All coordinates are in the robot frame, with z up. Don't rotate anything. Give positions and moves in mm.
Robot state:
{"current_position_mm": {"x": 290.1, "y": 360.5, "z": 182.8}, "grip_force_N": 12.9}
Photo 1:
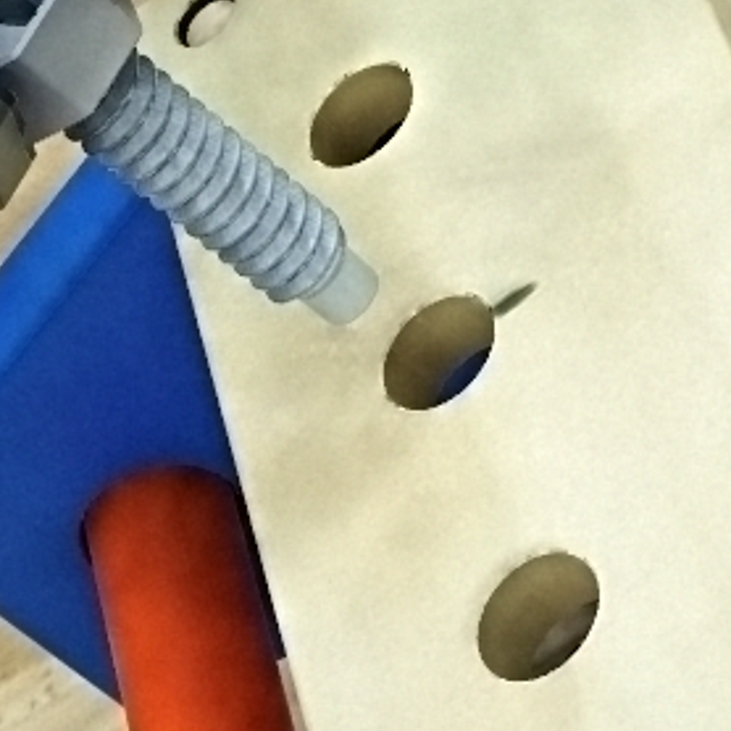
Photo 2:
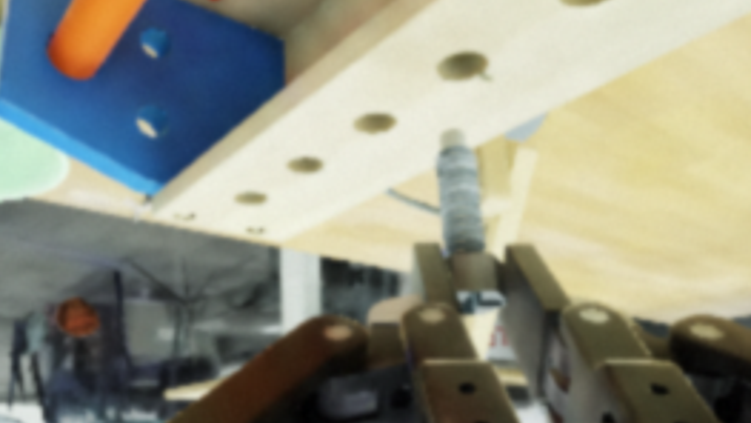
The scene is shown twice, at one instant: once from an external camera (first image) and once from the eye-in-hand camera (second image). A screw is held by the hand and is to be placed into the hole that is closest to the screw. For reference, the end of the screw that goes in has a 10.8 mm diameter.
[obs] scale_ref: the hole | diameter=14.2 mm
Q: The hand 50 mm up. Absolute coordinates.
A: {"x": 290.1, "y": 360.5, "z": 232.8}
